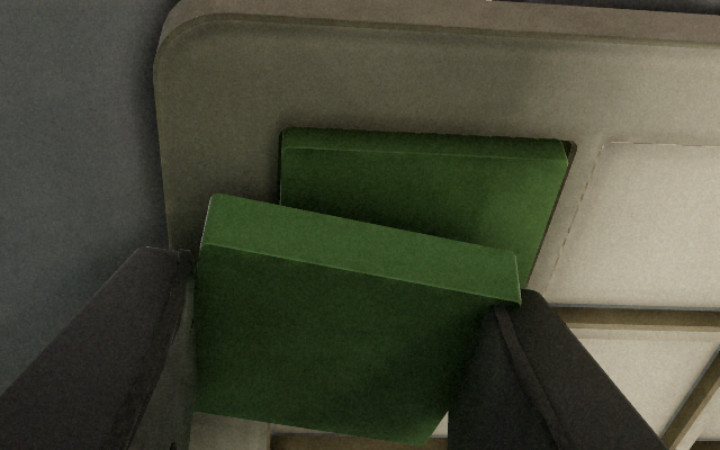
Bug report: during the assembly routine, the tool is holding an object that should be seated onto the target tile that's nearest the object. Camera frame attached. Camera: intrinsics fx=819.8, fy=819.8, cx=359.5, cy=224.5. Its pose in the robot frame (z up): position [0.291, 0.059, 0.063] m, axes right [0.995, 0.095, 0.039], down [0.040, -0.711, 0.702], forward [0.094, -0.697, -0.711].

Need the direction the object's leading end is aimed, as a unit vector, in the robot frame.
[0.06, 0.06, -1.00]

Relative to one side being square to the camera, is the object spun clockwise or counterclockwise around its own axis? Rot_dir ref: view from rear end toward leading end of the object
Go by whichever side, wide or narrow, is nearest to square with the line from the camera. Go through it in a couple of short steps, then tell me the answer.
Across its leading end, its midline runs from (194, 286) to (464, 334)
Square to the camera, that would run from (194, 302) to (471, 319)
So it's rolled about 11° clockwise
Final answer: clockwise

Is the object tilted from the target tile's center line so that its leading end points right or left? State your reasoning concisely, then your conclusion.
Leading end at (333, 311)
10 mm back along its center line: (327, 410)
If it were straight, that would be at (335, 406)
The difference has a component of 8.8 px left
At about 12.21 px/mm, that's 8.8 / 12.21 = 0.7 mm
Its rear end leans asin(0.7 / 10) = 4° that way, so its leading end points right
Final answer: right

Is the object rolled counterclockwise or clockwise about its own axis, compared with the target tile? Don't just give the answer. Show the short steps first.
Across its leading end, its midline runs from (194, 286) to (464, 334)
Matched to the target tile, that would run from (193, 299) to (470, 322)
So it's rolled about 9° clockwise
Final answer: clockwise

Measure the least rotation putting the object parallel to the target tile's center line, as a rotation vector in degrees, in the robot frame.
[-4, 4, 0]

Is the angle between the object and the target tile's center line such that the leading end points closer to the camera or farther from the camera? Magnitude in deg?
closer, 3°

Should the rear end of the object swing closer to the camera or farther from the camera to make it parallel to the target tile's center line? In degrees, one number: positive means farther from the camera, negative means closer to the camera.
-3
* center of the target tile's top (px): (408, 254)
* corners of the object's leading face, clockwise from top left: (211, 189), (517, 251), (422, 400), (180, 360)
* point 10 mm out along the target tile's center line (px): (418, 338)
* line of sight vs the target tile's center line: 47°
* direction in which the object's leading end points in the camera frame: [0.03, -0.74, 0.67]
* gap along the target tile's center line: 6.7 mm
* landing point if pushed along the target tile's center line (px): (332, 257)
